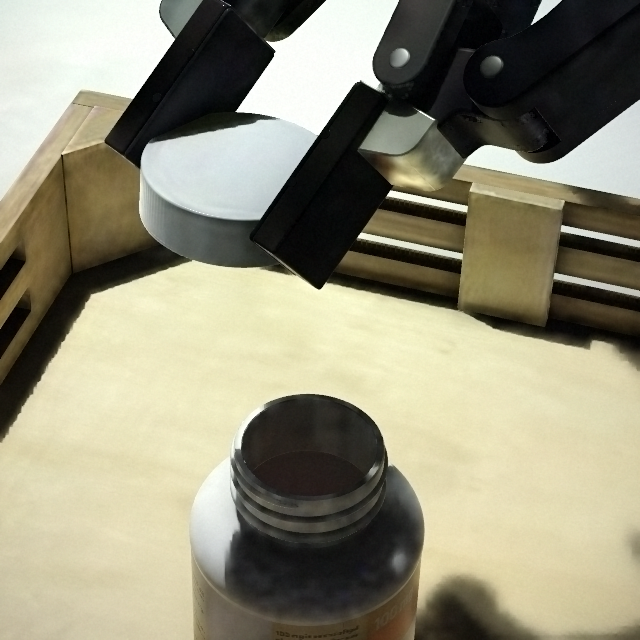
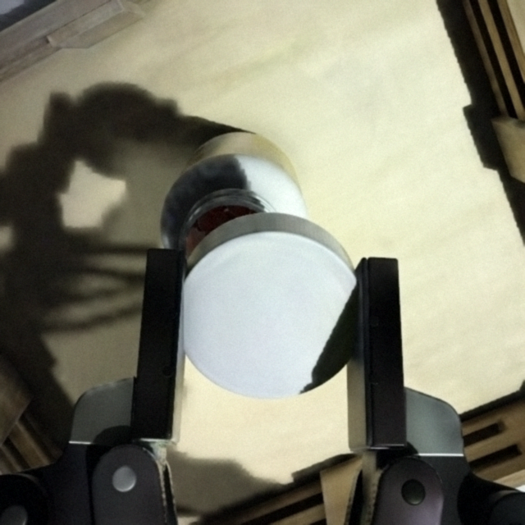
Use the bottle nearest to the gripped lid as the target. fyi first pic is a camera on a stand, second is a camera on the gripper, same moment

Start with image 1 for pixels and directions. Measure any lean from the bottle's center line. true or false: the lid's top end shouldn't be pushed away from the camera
true
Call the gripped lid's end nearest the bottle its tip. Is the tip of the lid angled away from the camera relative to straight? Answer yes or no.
no
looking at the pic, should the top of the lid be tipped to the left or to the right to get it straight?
left
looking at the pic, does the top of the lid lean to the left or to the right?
right
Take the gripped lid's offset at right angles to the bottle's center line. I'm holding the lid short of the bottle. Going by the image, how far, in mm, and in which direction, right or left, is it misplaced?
15.9 mm, left
